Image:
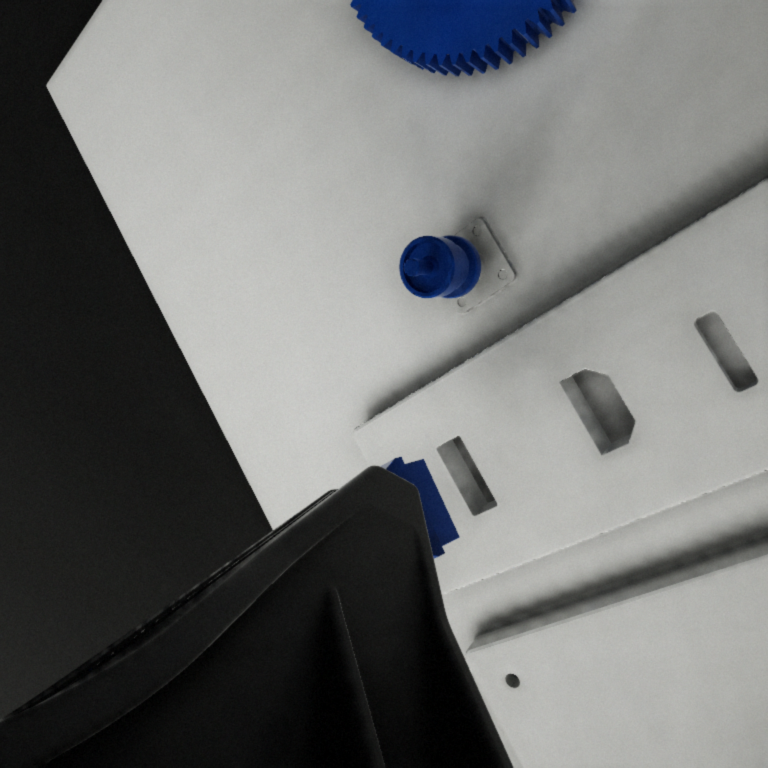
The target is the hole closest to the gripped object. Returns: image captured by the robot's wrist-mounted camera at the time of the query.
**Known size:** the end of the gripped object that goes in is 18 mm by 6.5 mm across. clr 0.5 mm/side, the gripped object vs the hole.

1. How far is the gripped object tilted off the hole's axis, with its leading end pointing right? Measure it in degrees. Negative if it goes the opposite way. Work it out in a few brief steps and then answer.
Leading end at x=430, y=503
10 mm back along its center line: x=404, y=512
If it were straight, that would be at x=408, y=518
The difference has a component of 4.6 px left
At about 4.51 px/mm, that's 4.6 / 4.51 = 1.0 mm
Its back end leans asin(1.0 / 10) = 6° that way, so its leading end points right
Final answer: 6
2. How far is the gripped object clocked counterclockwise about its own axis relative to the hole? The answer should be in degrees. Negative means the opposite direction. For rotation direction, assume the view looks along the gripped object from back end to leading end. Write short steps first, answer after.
Across its leading end, its midline runs from x=412, y=464 to x=448, y=542
Matched to the hole, that would run from x=412, y=464 to x=447, y=542
So it's rolled about 0°
Final answer: 0
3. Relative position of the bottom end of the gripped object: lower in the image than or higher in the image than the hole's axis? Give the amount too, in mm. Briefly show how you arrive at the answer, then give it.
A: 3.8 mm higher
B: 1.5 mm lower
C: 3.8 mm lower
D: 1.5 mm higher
Leading end at x=430, y=503, hole at x=466, y=475
Gap along the axis ≈ 24.6 mm
Pushed straight in, it lands at x=472, y=471
Its miss has a component of 5.7 px up in the image
Scale that way ≈ 3.86 px/mm
Offset = 5.7 / 3.86 = 1.5 mm
Final answer: D
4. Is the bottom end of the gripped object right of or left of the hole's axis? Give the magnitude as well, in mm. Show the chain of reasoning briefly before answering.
Leading end at x=430, y=503, hole at x=466, y=475
Gap along the axis ≈ 24.6 mm
Pushed straight in, it lands at x=472, y=471
Its miss has a component of 6.5 px right
Scale that way ≈ 3.83 px/mm
Offset = 6.5 / 3.83 = 1.7 mm
Final answer: 1.7 mm right
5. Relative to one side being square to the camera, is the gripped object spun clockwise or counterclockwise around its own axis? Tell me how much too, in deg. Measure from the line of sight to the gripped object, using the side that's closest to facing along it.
4° counterclockwise
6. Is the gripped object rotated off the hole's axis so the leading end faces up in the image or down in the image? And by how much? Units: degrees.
6° down
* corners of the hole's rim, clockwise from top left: x=435, y=447, x=458, y=434, x=498, y=505, x=473, y=516
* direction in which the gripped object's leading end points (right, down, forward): [0.57, -0.05, 0.82]
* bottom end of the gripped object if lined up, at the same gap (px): x=422, y=508
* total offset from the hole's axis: 2.2 mm
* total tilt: 8°
